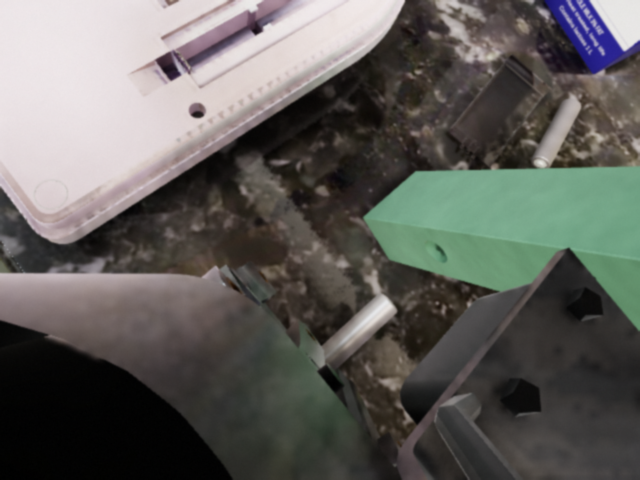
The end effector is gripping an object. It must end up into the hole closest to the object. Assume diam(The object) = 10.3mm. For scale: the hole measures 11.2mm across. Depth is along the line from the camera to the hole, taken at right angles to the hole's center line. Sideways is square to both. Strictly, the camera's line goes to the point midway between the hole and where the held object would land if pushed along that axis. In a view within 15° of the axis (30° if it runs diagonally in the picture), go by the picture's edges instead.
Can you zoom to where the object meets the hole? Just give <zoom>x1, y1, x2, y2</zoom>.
<zoom>300, 170, 500, 370</zoom>
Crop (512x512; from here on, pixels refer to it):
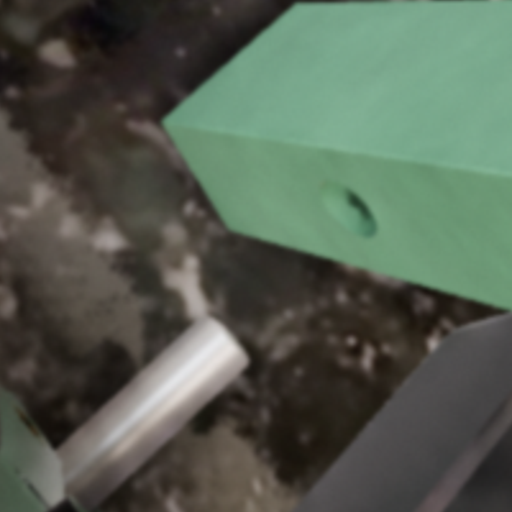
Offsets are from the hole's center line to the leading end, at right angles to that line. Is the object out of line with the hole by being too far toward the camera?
No
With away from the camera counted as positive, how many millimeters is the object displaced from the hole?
11.7 mm
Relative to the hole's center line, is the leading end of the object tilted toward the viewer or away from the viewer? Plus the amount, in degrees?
8 deg toward
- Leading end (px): (229, 336)
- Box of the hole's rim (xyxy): [319, 180, 377, 237]
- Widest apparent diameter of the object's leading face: 67 px
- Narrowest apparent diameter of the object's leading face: 9 px
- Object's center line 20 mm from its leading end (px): (134, 423)
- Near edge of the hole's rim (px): (359, 197)
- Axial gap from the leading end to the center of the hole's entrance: 24.1 mm
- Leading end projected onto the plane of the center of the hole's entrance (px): (332, 237)
